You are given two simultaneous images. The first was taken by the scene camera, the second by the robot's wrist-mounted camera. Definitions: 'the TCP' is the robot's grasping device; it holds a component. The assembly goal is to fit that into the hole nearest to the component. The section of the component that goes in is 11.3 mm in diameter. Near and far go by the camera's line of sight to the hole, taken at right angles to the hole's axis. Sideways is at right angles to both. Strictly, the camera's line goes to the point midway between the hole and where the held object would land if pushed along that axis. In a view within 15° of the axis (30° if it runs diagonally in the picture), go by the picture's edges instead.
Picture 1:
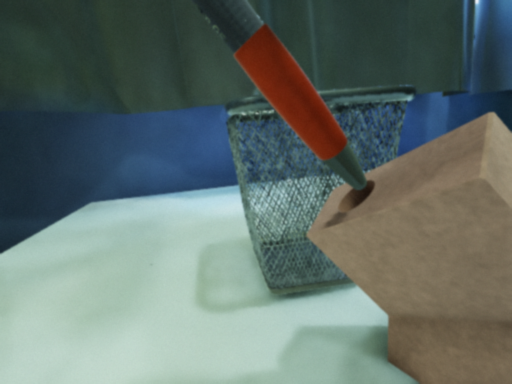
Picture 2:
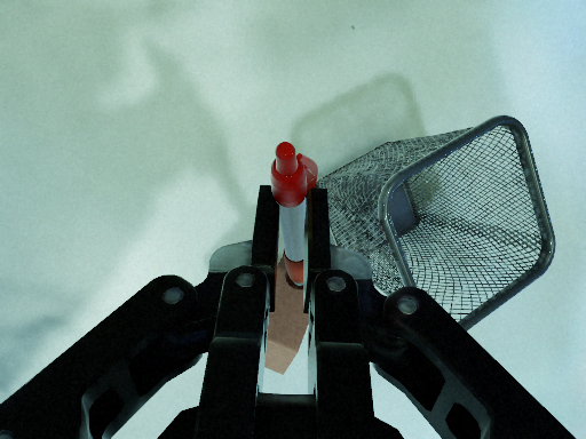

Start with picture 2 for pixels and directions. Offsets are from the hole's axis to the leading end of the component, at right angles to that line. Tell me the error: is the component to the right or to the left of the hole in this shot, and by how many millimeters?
To the right, 1.5 millimeters
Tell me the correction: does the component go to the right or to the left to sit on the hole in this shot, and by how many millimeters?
To the left, 1.5 millimeters
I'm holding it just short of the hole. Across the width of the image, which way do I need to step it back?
To the left.
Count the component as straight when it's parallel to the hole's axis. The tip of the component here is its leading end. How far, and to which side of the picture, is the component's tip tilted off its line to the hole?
7° to the right
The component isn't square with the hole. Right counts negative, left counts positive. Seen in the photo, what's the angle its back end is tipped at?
7°
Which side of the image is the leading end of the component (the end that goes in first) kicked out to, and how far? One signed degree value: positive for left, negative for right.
-7°
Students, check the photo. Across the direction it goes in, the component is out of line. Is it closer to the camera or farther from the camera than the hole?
Closer
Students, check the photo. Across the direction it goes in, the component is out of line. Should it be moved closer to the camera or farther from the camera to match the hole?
Farther
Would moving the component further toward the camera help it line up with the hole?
No
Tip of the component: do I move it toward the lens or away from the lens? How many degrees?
Toward the lens, 14°
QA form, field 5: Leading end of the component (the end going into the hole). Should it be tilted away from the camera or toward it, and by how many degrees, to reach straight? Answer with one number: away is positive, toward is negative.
-14°
